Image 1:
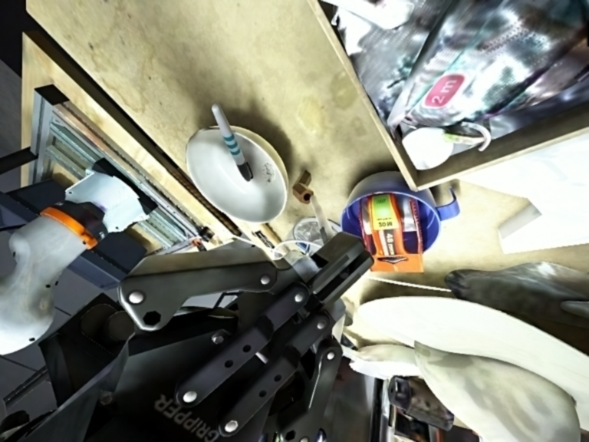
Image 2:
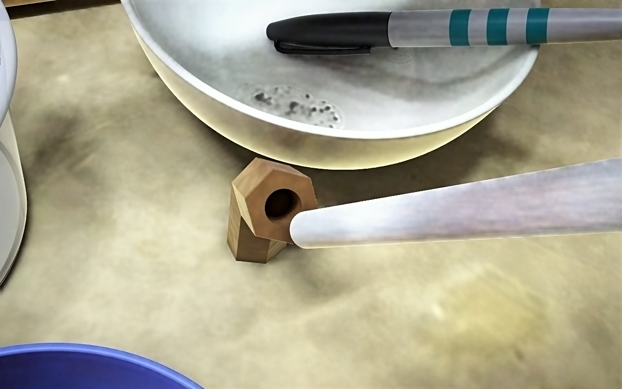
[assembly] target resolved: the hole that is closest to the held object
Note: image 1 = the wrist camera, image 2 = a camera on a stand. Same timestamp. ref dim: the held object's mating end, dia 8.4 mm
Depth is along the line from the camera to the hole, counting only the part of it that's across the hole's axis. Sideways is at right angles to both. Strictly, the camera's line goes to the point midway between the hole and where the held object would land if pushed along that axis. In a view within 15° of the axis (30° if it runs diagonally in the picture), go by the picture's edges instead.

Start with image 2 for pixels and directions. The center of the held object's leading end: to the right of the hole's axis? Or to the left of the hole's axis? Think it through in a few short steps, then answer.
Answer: Leading end at x=305, y=230, hole at x=283, y=207
Gap along the axis ≈ 13.7 mm
Pushed straight in, it lands at x=292, y=217
Its miss has a component of 9.3 px right
Scale that way ≈ 3.99 px/mm
Offset = 9.3 / 3.99 = 2.3 mm
So: Right
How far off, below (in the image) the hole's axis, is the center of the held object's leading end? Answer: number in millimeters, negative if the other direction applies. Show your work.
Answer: Leading end at x=305, y=230, hole at x=283, y=207
Gap along the axis ≈ 13.7 mm
Pushed straight in, it lands at x=292, y=217
Its miss has a component of 10.9 px toward the bottom of the picture
Scale that way ≈ 3.99 px/mm
Offset = 10.9 / 3.99 = 2.7 mm
So: 2.7
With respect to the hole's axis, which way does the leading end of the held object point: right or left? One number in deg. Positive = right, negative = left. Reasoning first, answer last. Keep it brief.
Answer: Leading end at x=305, y=230
50 mm back along its center line: x=447, y=213
If it were straight, that would be at x=382, y=302
The difference has a component of 69.9 px right
At about 6.12 px/mm, that's 69.9 / 6.12 = 11.4 mm
Its rear end leans asin(11.4 / 50) = 13° that way, so its leading end points left
So: -13
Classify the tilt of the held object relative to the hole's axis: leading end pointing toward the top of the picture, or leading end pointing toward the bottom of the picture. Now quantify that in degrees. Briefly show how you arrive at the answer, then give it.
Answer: Leading end at x=305, y=230
50 mm back along its center line: x=447, y=213
If it were straight, that would be at x=382, y=302
The difference has a component of 79.1 px toward the top of the picture
At about 6.35 px/mm, that's 79.1 / 6.35 = 12.5 mm
Its rear end leans asin(12.5 / 50) = 14° that way, so its leading end points toward the bottom of the picture
So: 14° down
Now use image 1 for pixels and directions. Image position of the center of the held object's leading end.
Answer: x=313, y=198
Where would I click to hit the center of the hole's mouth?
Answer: x=307, y=197
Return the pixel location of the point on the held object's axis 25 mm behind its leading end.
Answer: x=316, y=205
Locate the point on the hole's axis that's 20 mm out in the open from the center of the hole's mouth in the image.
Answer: x=314, y=203
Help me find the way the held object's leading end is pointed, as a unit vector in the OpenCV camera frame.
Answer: [-0.03, -0.37, 0.93]
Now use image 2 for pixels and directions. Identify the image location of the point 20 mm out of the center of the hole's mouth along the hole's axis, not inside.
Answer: x=301, y=224
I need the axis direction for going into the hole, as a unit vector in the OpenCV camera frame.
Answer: [-0.24, -0.16, 0.96]
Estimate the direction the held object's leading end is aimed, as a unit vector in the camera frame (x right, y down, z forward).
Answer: [-0.45, 0.10, 0.89]
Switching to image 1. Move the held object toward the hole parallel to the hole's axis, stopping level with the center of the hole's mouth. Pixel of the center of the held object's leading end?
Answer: x=308, y=194
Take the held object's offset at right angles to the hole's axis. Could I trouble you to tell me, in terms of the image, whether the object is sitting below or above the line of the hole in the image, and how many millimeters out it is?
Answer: Above, 3.4 mm
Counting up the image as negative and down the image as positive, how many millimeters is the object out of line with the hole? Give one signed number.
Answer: -3.4 mm
